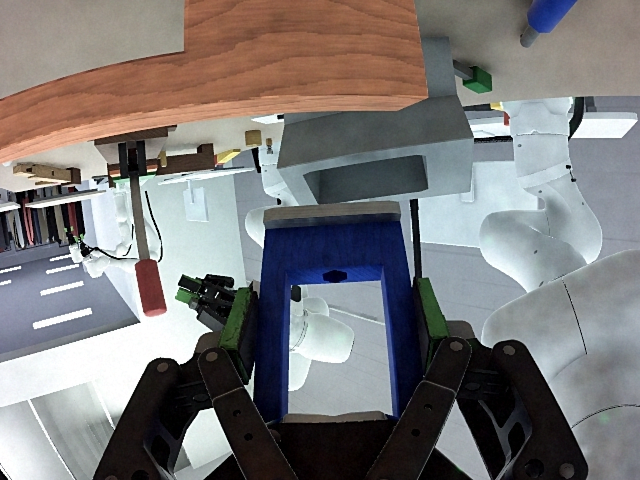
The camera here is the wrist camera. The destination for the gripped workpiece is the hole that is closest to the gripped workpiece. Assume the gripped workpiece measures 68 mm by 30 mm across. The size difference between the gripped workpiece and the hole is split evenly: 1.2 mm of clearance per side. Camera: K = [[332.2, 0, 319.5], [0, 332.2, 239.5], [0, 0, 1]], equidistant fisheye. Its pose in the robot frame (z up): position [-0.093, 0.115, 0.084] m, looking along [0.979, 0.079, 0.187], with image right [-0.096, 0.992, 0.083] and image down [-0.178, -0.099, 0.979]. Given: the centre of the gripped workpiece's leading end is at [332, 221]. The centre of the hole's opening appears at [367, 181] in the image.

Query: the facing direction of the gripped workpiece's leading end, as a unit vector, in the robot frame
[0.70, 0.11, -0.71]
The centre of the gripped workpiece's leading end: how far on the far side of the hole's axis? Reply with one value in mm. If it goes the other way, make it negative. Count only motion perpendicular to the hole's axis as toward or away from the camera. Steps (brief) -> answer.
Leading end at [332, 221], hole at [367, 181]
Gap along the axis ≈ 29.6 mm
Pushed straight in, it lands at [334, 179]
Its miss has a component of 2.5 px toward the camera
Scale that way ≈ 1.12 px/mm
Offset = 2.5 / 1.12 = 2.2 mm
Answer: -2.2
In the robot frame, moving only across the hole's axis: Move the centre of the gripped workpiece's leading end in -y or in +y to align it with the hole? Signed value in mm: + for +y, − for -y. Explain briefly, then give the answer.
Move right ≈ 19.6 mm, along [-0.19, 0.98, 0.07]
Move away from the camera ≈ 2.3 mm, along [0.74, 0.10, 0.66]
y: 19.6 × 0.98 + 2.3 × 0.1 = 19.4 mm
Answer: 19.4
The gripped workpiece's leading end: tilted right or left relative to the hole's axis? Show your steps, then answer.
Leading end at [332, 221]
50 mm back along its center line: [336, 310]
If it were straight, that would be at [329, 312]
The difference has a component of 7.3 px right
At about 2.2 px/mm, that's 7.3 / 2.2 = 3.3 mm
Its tail end leans asin(3.3 / 50) = 4° that way, so its leading end points left
Answer: Left
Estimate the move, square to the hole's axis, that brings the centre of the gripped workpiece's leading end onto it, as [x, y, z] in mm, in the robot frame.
[-2.0, 19.4, 2.8]
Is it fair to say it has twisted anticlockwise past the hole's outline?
No
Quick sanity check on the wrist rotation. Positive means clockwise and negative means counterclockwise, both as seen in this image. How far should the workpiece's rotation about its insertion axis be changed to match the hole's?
-13°
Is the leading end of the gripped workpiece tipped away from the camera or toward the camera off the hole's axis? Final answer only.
Away
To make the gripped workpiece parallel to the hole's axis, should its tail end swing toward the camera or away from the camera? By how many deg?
Away, 3°
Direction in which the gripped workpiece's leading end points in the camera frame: [-0.01, -0.83, 0.56]
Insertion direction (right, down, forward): [0.05, -0.86, 0.51]
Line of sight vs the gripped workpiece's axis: 53°
